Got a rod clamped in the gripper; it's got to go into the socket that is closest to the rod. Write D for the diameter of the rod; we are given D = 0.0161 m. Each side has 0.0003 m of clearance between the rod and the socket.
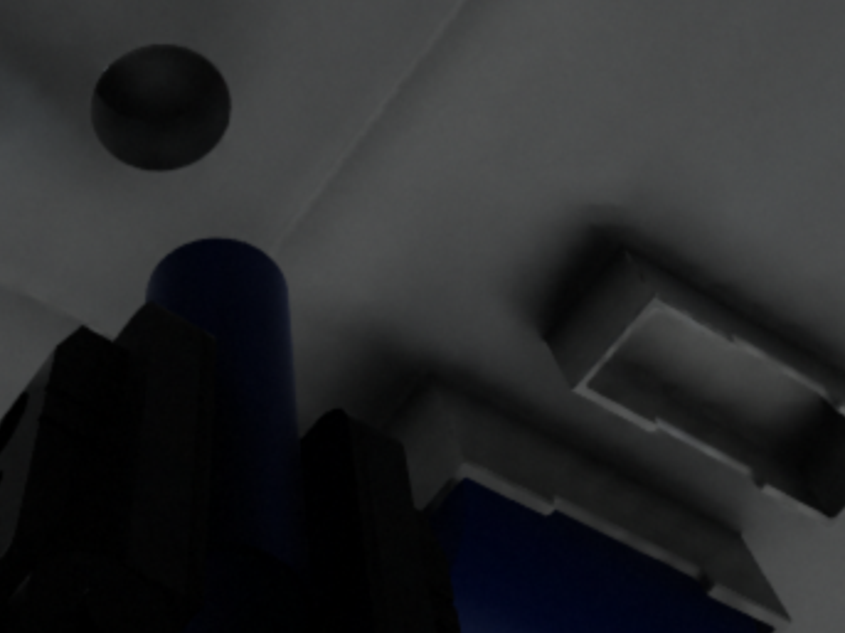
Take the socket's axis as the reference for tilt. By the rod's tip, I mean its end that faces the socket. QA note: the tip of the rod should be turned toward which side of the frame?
Left

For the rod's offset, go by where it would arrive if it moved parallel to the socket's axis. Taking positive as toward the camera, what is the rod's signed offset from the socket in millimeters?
-14.1 mm

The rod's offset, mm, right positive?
2.9 mm

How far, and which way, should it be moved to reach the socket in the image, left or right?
2.9 mm left
